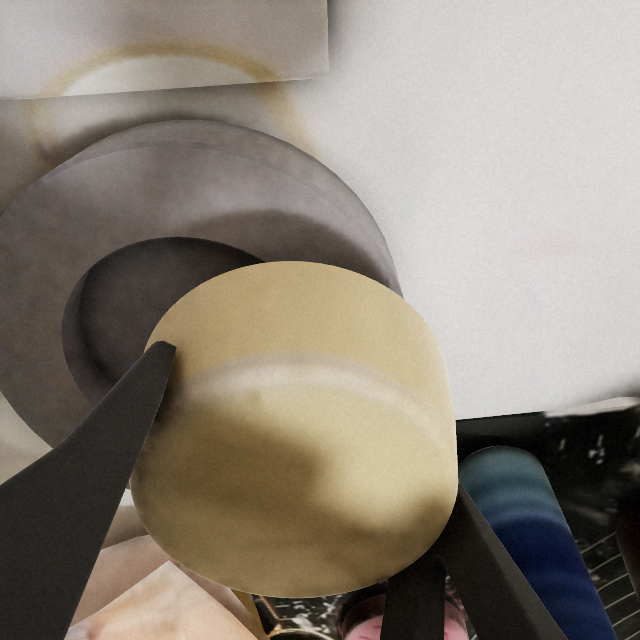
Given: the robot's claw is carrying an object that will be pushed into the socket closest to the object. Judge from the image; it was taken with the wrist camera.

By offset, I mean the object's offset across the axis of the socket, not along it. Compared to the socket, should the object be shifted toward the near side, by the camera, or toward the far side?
Toward the far side, 12 mm.
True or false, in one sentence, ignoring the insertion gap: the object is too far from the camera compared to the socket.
False, it is not too far from the camera.
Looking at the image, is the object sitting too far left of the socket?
No
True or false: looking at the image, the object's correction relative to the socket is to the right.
False
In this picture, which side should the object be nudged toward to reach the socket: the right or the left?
It should be nudged toward the left.
